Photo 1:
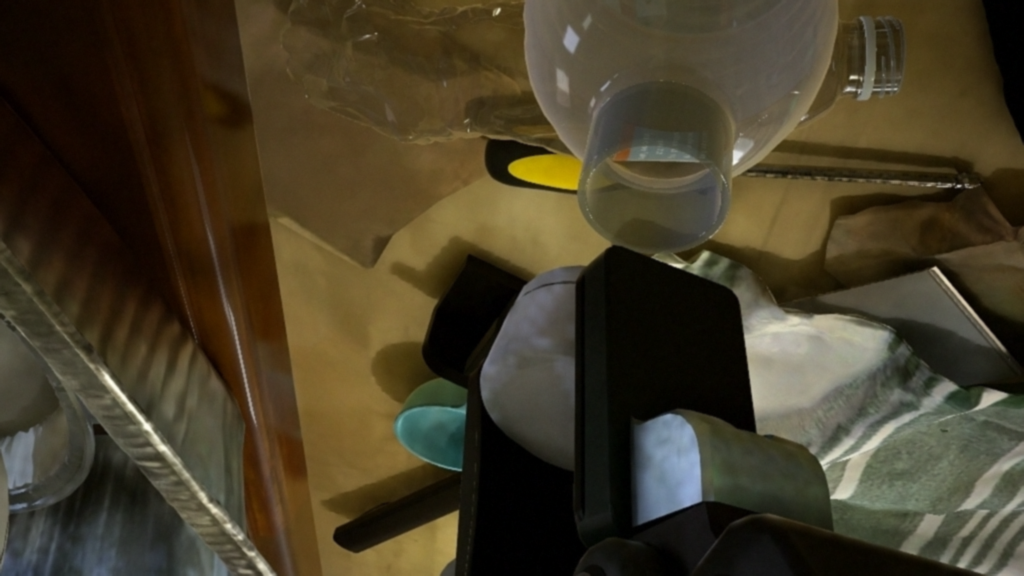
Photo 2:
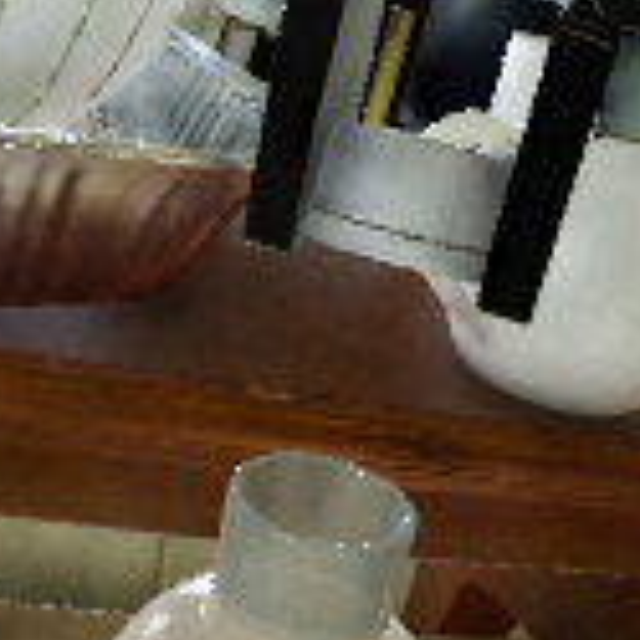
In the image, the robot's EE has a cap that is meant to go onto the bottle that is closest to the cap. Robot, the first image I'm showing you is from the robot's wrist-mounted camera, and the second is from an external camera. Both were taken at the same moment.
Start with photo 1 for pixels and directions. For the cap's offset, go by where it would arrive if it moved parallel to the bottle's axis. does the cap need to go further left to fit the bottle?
no
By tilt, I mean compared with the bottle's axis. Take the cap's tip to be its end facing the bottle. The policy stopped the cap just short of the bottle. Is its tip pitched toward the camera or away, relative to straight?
Its tip is pitched away from the camera.
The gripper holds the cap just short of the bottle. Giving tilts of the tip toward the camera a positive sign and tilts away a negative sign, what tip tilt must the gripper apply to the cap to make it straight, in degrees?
+3°
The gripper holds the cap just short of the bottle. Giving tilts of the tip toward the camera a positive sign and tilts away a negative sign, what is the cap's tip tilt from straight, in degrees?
-3°
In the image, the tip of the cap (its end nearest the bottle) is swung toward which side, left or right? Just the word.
right
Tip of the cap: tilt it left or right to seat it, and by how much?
Left by 9°
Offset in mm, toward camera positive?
3.3 mm
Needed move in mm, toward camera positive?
-3.3 mm
